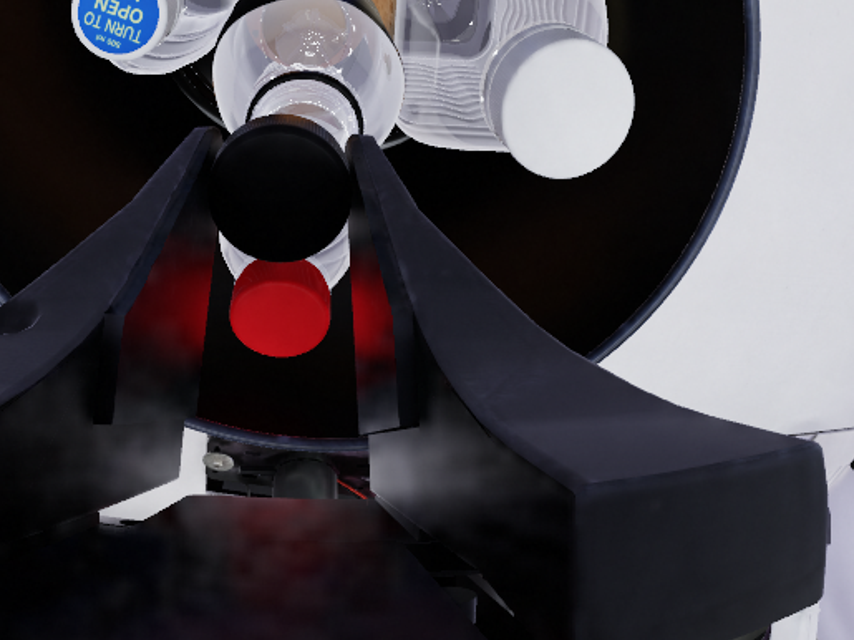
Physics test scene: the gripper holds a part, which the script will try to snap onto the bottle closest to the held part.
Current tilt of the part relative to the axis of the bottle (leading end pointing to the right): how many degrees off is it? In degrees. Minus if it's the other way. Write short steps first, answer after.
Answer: Leading end at [281, 180]
10 mm back along its center line: [279, 195]
If it were straight, that would be at [278, 202]
The difference has a component of 0.4 px to the right
At about 4.92 px/mm, that's 0.4 / 4.92 = 0.1 mm
Its back end leans asin(0.1 / 10) = 1° that way, so its leading end points to the left
=> -1
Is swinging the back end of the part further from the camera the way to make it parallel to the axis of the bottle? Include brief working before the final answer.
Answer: If it were straight, the part would be seen about 26° from end-on
It's seen about 18° from end-on
Its back end leans 26 - 18 = 8° nearer to the camera, so its leading end points further from the camera
=> Yes
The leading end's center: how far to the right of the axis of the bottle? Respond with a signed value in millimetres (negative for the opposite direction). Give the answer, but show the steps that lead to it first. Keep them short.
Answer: Leading end at [281, 180], bottle at [302, 146]
Gap along the axis ≈ 15.2 mm
Pushed straight on, it lands at [285, 153]
Its miss has a component of 15.9 px to the left
Scale that way ≈ 4.16 px/mm
Offset = 15.9 / 4.16 = 3.8 mm
=> -3.8
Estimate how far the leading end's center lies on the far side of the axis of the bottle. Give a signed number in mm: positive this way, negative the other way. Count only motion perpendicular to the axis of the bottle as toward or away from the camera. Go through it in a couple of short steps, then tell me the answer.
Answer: Leading end at [281, 180], bottle at [302, 146]
Gap along the axis ≈ 15.2 mm
Pushed straight on, it lands at [285, 153]
Its miss has a component of 9.3 px further from the camera
Scale that way ≈ 3.83 px/mm
Offset = 9.3 / 3.83 = 2.4 mm
=> +2.4
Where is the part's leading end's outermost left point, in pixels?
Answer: [213, 173]
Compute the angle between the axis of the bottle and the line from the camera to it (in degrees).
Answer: 22°
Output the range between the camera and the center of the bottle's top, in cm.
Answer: 14.4 cm
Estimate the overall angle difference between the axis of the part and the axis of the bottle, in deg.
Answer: 8°
